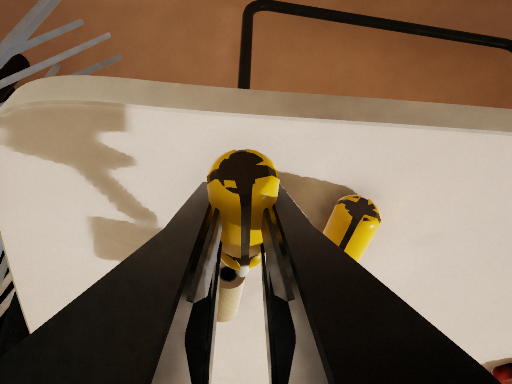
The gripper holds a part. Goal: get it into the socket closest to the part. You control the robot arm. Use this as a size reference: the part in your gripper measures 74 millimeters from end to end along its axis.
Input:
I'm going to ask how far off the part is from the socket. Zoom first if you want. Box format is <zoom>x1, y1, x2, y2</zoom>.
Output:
<zoom>180, 200, 280, 300</zoom>
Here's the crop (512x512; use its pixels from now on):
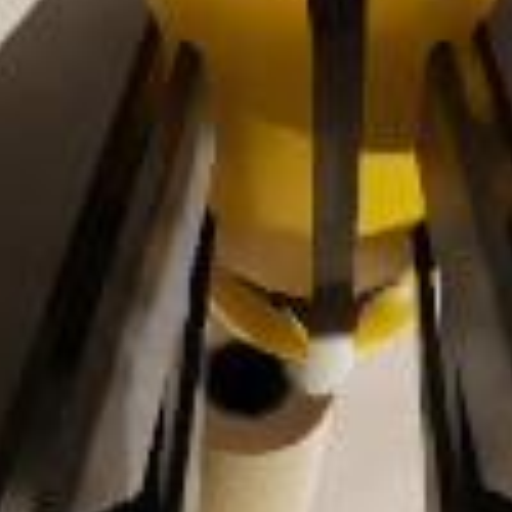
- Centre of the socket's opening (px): x=245, y=378
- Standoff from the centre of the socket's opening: 1.2 mm
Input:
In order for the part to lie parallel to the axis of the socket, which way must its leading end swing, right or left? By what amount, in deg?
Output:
Left, 4°
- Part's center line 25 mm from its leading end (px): x=318, y=257
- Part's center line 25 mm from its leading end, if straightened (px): x=364, y=164
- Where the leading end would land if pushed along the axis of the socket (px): x=315, y=385
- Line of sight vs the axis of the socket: 35°
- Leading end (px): x=317, y=375
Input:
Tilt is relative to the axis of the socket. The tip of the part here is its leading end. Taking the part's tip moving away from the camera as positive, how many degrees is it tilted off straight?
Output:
18°
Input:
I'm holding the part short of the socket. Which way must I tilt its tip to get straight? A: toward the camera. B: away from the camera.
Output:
A
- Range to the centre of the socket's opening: 15.8 cm
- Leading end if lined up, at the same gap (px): x=247, y=368
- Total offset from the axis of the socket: 5.5 mm
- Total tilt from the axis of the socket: 18°
